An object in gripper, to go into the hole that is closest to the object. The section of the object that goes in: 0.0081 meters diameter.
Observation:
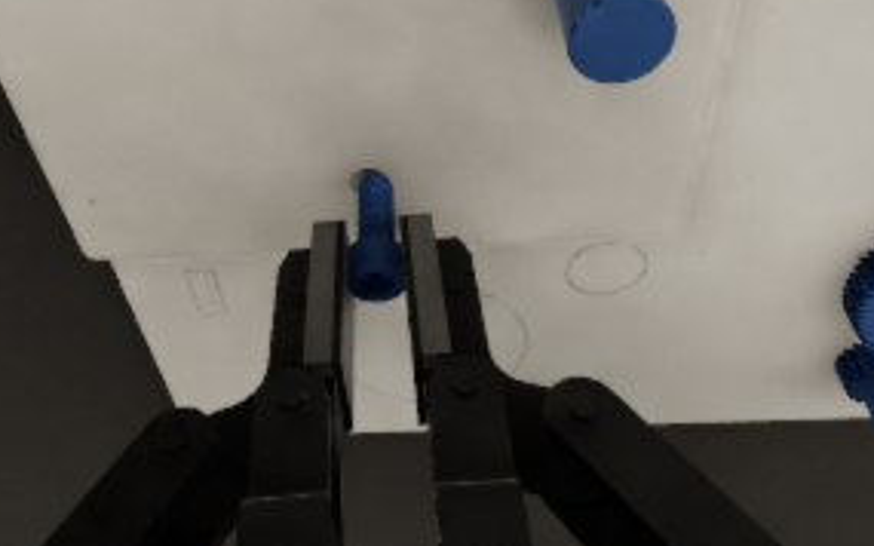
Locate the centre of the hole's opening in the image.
(368, 183)

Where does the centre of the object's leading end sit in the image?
(376, 186)

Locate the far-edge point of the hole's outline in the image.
(368, 197)

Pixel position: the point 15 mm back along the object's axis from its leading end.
(376, 236)

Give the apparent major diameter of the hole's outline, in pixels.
38

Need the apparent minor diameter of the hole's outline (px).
28

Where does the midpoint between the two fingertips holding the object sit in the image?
(376, 271)

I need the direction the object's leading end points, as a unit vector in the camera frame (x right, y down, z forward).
[-0.02, -0.70, 0.72]

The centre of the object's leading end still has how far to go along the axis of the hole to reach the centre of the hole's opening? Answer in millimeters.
3 mm

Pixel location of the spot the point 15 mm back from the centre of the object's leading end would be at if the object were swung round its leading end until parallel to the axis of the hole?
(374, 234)

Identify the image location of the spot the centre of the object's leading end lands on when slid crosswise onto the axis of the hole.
(368, 193)

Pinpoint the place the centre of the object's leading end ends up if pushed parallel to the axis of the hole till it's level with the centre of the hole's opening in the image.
(376, 177)

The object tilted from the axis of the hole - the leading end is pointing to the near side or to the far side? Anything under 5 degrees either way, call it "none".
none

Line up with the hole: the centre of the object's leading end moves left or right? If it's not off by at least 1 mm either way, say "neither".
Left

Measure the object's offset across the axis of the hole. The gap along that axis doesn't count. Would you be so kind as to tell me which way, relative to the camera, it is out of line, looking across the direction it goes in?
Toward the camera

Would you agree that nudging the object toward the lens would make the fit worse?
Yes
